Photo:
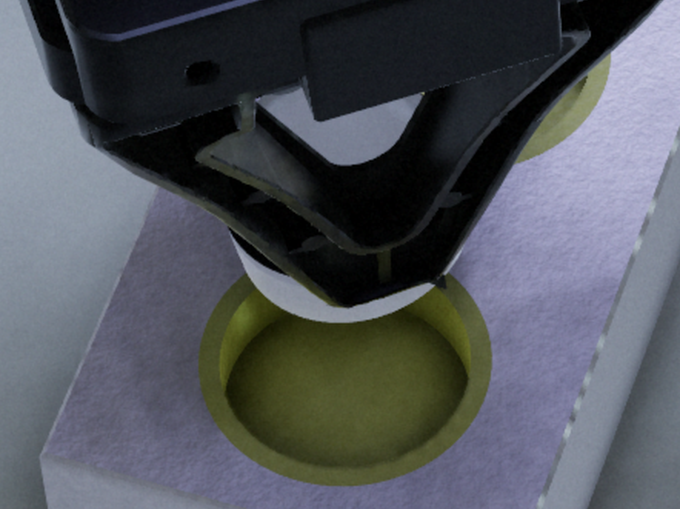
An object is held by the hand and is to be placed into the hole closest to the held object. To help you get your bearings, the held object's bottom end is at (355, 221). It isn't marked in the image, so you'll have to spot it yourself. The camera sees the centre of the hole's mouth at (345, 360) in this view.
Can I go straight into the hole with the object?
Not yet. Swing the object's top 11 deg right, pivoting on its lower end. Shift the object 2.1 mm left and 14.9 mm to the near side. Then guide it straight in.
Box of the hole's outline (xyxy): [219, 255, 470, 468]
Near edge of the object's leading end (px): (362, 323)
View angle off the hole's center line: 32 deg
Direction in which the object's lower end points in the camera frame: [0.23, 0.47, 0.85]
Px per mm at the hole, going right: 9.0
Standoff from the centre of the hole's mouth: 5.4 mm
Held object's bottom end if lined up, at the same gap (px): (343, 334)
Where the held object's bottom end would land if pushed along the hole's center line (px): (357, 248)
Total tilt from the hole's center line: 11 deg
